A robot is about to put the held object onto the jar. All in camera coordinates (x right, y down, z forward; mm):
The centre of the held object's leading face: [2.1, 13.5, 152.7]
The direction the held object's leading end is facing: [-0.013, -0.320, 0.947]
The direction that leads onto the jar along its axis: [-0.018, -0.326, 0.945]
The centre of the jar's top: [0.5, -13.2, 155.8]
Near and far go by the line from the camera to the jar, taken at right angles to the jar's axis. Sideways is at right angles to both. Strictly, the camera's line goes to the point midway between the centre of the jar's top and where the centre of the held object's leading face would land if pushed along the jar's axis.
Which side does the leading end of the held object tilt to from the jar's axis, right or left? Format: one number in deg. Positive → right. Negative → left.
0
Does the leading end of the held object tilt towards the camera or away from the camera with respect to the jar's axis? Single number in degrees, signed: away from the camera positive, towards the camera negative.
0
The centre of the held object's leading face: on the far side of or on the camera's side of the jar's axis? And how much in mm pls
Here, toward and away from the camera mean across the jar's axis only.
24 mm to the far side
